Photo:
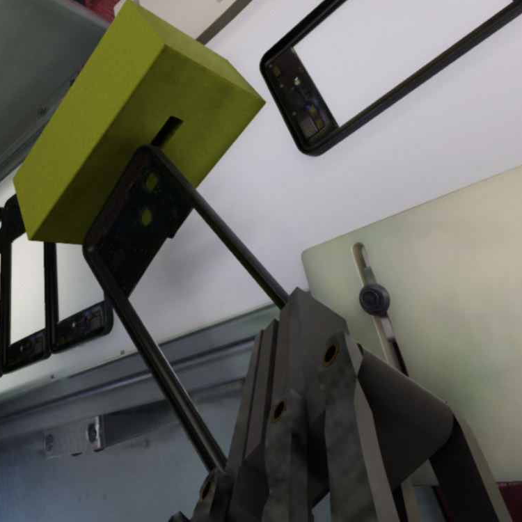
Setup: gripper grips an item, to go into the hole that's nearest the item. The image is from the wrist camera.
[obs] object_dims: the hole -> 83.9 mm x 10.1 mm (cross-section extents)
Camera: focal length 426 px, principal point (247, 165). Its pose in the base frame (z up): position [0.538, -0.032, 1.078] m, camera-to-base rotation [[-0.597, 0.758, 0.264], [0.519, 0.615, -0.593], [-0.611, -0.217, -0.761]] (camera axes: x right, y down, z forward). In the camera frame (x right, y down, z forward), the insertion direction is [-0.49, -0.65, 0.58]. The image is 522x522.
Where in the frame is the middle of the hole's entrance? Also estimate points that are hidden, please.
(137, 172)
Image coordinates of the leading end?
(113, 194)
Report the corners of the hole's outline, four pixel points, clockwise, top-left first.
(170, 115), (184, 120), (107, 222), (93, 220)
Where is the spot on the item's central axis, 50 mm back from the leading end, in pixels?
(156, 256)
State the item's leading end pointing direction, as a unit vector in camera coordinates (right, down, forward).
[-0.61, -0.59, 0.53]
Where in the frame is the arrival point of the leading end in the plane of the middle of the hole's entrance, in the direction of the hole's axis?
(109, 186)
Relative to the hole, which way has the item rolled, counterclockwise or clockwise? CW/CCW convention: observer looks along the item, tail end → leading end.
counterclockwise
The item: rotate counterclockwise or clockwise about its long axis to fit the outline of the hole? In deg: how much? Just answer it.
clockwise, 1.8 degrees
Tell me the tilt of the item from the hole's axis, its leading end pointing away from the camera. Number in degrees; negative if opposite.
-0.8
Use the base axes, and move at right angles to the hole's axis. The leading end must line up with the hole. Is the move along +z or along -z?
-z
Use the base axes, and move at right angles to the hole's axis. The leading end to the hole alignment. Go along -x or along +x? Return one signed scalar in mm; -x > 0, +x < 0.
14
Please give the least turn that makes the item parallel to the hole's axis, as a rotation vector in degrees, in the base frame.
[6, 0, -6]
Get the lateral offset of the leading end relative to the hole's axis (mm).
18 mm
